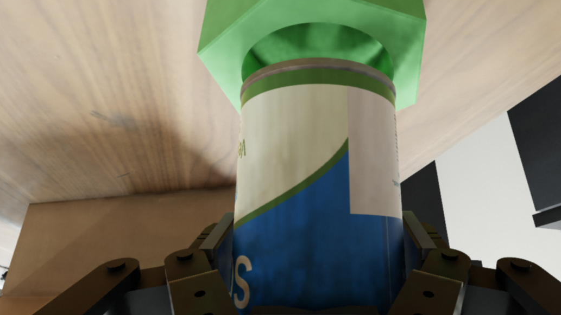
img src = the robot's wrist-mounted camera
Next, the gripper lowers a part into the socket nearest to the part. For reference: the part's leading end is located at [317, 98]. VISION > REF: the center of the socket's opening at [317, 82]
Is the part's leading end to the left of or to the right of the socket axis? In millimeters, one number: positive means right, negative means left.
0.1
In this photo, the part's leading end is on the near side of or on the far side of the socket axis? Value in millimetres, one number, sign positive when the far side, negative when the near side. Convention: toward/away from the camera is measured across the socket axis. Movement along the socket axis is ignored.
0.0
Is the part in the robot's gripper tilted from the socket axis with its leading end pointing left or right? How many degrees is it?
0 deg
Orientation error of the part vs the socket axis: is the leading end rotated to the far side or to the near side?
Near side
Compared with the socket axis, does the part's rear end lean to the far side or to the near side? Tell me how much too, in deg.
Far side, 11 deg
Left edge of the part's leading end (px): [242, 98]
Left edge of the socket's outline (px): [242, 82]
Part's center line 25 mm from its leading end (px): [318, 153]
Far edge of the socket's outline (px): [317, 122]
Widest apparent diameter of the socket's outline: 152 px
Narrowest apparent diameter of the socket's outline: 99 px
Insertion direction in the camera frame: [0.00, -0.90, 0.43]
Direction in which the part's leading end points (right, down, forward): [0.00, -0.97, 0.25]
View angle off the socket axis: 51 deg
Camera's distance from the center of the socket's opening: 15.7 cm
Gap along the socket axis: 9.0 mm
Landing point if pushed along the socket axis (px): [317, 81]
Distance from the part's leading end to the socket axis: 0.1 mm
